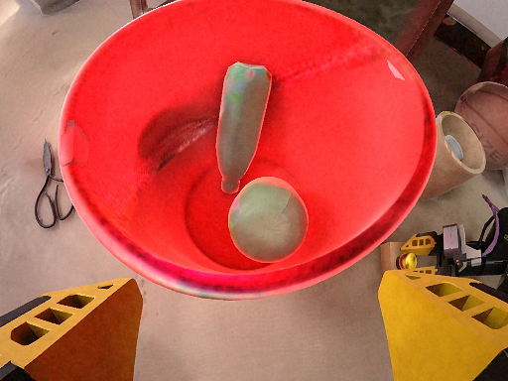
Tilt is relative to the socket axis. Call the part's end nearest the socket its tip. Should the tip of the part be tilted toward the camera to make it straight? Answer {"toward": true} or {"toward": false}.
{"toward": false}

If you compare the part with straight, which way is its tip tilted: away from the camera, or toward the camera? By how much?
Toward the camera, 9 degrees

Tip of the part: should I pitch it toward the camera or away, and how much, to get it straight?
Away, 9°
